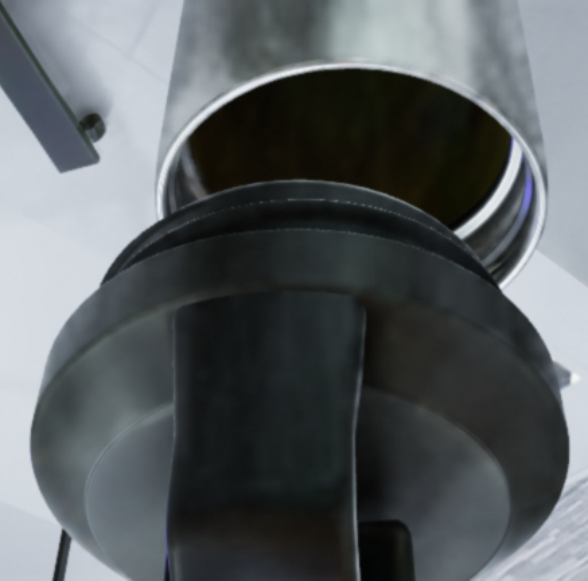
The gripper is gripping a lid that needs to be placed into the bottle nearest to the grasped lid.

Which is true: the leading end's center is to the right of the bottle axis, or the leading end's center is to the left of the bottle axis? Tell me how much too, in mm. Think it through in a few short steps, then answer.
Leading end at (302, 328), bottle at (350, 219)
Gap along the axis ≈ 37.1 mm
Pushed straight in, it lands at (307, 173)
Its miss has a component of 43.2 px to the left
Scale that way ≈ 5.38 px/mm
Offset = 43.2 / 5.38 = 8.0 mm
=> left, 8.0 mm
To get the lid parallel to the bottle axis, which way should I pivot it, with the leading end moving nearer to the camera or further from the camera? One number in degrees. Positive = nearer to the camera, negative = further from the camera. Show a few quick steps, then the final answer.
Leading end at (302, 328)
30 mm back along its center line: (298, 482)
If it were straight, that would be at (297, 490)
The difference has a component of 7.6 px nearer to the camera
At about 3.88 px/mm, that's 7.6 / 3.88 = 2.0 mm
Its tail end leans asin(2.0 / 30) = 4° that way, so its leading end points further from the camera
=> +4
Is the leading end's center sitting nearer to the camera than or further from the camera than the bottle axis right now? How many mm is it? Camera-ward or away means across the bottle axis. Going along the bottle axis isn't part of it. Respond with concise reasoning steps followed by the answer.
Leading end at (302, 328), bottle at (350, 219)
Gap along the axis ≈ 37.1 mm
Pushed straight in, it lands at (307, 173)
Its miss has a component of 45.7 px nearer to the camera
Scale that way ≈ 3.97 px/mm
Offset = 45.7 / 3.97 = 11.5 mm
=> nearer, 11.5 mm
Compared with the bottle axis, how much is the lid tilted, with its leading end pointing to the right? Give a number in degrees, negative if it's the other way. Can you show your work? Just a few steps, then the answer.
Leading end at (302, 328)
30 mm back along its center line: (298, 482)
If it were straight, that would be at (297, 490)
The difference has a component of 1.4 px to the right
At about 7.11 px/mm, that's 1.4 / 7.11 = 0.2 mm
Its tail end leans asin(0.2 / 30) = 0° that way
=> 0
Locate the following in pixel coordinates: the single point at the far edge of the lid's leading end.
(303, 449)
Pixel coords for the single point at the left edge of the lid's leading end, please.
(108, 326)
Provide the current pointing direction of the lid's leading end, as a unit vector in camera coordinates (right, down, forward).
[0.02, -0.69, 0.72]
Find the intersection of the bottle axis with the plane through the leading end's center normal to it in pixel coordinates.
(351, 374)
